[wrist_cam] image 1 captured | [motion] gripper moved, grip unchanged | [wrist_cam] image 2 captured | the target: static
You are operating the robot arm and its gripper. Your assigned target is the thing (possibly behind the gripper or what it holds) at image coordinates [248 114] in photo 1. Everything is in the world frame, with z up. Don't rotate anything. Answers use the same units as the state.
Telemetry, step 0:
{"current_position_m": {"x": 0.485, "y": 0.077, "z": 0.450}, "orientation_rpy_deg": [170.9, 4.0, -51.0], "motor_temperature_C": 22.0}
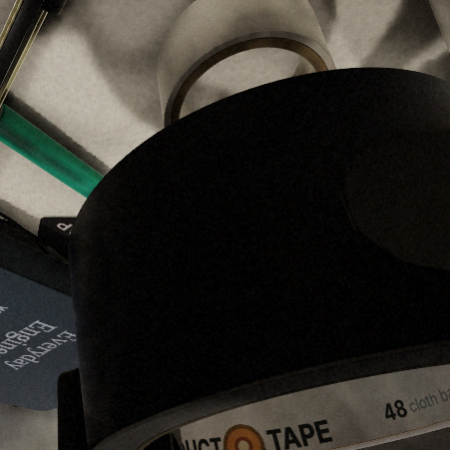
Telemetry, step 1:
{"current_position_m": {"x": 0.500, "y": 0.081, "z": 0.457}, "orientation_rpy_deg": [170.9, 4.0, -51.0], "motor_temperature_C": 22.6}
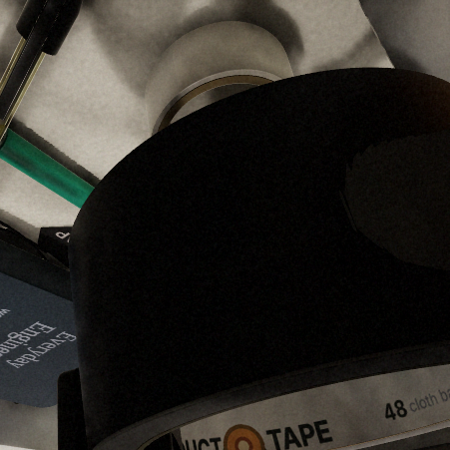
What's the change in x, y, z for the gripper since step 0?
{"x": 0.015, "y": 0.004, "z": 0.007}
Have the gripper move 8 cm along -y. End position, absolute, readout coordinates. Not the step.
{"x": 0.500, "y": 0.001, "z": 0.457}
